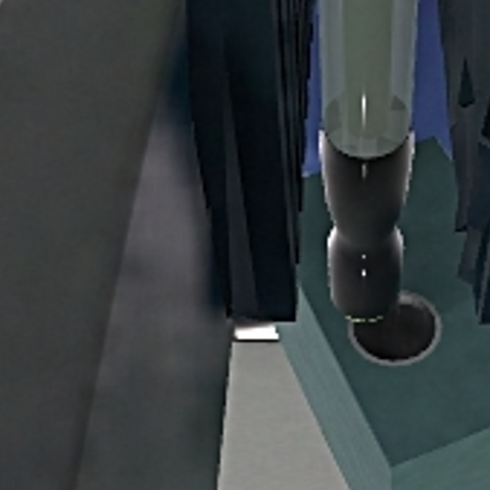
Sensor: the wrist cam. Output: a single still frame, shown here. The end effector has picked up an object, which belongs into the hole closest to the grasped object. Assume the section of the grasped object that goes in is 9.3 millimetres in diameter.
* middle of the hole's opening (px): (394, 326)
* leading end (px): (365, 294)
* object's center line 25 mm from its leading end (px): (365, 200)
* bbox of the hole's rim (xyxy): [353, 293, 435, 361]
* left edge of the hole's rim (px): (352, 325)
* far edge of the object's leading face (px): (366, 265)
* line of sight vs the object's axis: 26 degrees

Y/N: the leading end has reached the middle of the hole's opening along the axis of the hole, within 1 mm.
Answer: no
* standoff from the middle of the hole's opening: 8 mm
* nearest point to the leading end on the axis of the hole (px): (396, 296)
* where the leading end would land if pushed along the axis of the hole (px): (364, 325)

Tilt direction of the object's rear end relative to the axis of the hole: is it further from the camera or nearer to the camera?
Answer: nearer

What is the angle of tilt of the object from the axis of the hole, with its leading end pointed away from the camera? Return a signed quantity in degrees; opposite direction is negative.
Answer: +8
